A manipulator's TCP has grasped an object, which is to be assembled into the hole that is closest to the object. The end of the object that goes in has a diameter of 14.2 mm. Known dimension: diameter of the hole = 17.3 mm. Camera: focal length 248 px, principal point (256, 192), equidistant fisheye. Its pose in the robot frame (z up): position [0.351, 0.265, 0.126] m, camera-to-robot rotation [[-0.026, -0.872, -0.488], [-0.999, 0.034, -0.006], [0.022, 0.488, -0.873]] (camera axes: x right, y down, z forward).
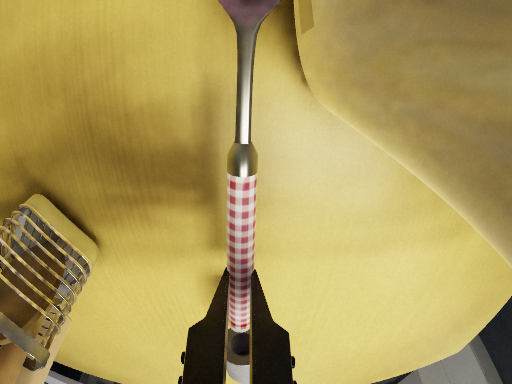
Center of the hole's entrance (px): (243, 344)
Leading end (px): (240, 323)
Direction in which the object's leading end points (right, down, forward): [-0.05, 0.87, 0.49]
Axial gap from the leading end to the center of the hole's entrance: 22.8 mm
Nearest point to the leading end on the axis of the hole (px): (240, 327)
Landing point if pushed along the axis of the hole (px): (242, 340)
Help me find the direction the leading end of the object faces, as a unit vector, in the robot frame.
[-1.00, 0.07, 0.00]
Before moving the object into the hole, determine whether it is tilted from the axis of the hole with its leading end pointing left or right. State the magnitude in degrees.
4 degrees left
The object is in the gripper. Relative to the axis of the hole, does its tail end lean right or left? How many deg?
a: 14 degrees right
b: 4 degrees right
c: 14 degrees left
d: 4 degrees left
b
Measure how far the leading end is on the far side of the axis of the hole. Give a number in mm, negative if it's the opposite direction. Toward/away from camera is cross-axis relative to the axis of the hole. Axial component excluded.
3.0
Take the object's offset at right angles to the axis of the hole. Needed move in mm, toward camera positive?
3.0 mm
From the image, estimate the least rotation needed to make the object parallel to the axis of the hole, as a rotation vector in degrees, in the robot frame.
[0, 0, 4]
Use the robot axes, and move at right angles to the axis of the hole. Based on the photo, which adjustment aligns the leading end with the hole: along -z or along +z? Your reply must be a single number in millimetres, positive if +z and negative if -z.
3.0
